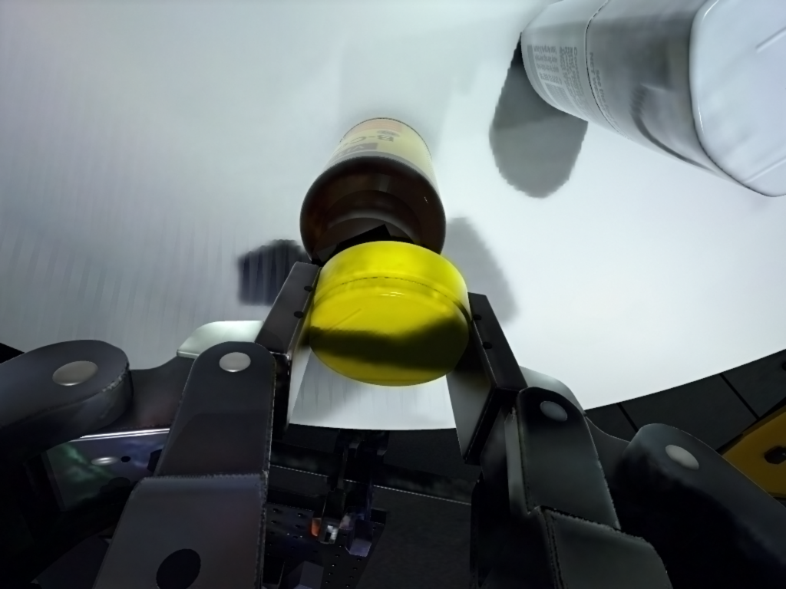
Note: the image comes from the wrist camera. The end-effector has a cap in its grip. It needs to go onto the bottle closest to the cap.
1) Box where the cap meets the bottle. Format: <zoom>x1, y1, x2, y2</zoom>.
<zoom>260, 160, 500, 400</zoom>
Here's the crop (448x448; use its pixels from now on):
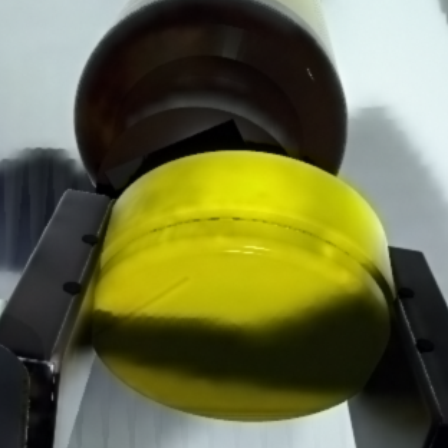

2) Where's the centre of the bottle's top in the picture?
x=199, y=204

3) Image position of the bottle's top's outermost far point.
x=192, y=288

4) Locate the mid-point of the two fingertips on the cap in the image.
x=237, y=281

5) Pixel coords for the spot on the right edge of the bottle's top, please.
x=303, y=215

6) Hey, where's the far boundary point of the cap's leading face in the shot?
x=233, y=342

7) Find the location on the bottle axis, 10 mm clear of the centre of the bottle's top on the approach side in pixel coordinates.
x=193, y=240

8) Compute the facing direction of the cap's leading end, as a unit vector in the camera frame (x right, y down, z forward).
[0.07, -0.73, 0.68]

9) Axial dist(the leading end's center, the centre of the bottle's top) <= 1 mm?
No

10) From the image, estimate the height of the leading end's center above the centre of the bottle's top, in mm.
10.2

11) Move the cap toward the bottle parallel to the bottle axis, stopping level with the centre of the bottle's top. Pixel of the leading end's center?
x=246, y=223

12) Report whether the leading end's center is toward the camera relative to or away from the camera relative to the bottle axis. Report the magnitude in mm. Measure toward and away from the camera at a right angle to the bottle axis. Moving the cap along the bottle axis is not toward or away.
2.4 mm away

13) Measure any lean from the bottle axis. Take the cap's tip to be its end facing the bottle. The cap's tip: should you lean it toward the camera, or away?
away

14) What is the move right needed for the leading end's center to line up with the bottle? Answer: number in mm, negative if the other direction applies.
-7.5

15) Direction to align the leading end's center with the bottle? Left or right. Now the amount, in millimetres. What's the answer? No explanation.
7.5 mm left
